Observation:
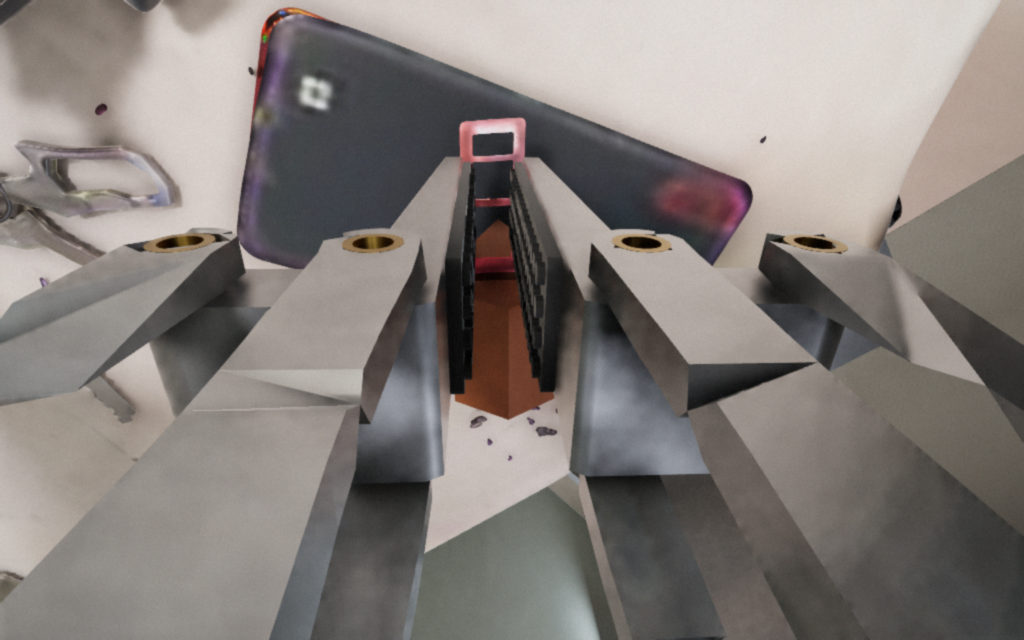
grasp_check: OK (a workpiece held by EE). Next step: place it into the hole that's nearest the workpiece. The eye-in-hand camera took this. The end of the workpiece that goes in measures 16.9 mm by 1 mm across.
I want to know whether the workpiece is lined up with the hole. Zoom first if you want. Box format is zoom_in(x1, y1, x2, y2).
zoom_in(380, 70, 630, 320)
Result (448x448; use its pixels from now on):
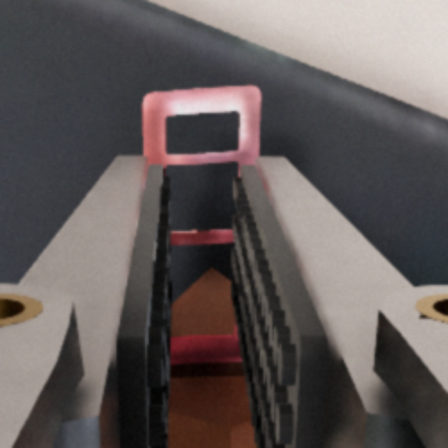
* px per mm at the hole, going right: 6.4
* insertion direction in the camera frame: [-0.01, 0.84, 0.54]
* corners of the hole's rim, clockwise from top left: (156, 363), (288, 359), (292, 374), (156, 378)
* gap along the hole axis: 2 mm
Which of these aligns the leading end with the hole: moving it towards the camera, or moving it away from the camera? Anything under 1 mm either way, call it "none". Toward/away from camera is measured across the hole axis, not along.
away
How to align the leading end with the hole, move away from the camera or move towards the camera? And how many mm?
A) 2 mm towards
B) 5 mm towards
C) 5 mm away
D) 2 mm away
D
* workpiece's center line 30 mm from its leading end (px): (194, 159)
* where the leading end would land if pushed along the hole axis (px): (199, 375)
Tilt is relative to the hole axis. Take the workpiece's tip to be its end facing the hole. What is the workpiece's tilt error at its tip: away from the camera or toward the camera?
The tip is off by 9° toward the camera.
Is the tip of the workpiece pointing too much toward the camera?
Yes
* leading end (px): (199, 363)
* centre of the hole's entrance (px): (223, 368)
